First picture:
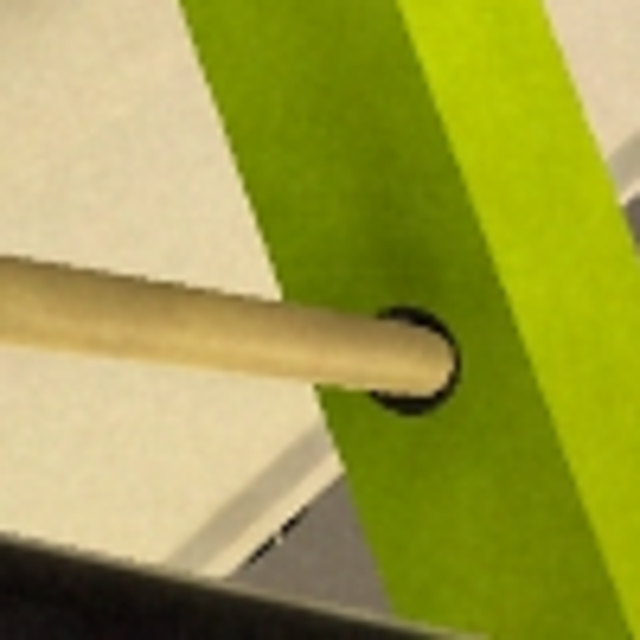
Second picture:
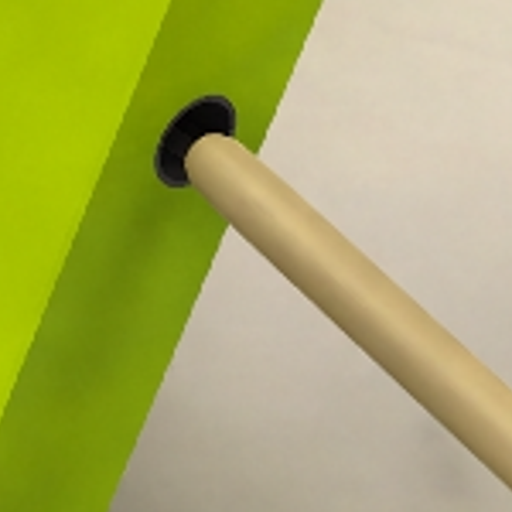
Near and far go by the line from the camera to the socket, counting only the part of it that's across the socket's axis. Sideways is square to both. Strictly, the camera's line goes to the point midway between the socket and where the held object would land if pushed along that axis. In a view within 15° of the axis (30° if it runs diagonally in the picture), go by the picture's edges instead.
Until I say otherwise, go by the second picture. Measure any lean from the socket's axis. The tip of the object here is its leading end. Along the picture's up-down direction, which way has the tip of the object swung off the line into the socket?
Upward
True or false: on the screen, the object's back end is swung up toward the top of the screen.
False
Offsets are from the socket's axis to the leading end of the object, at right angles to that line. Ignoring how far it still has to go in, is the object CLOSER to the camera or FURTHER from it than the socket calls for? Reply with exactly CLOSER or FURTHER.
CLOSER
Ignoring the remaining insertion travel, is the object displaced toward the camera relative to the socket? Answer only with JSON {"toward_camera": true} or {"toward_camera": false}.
{"toward_camera": true}
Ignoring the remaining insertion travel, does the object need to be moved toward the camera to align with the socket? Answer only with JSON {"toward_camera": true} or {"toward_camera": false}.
{"toward_camera": false}
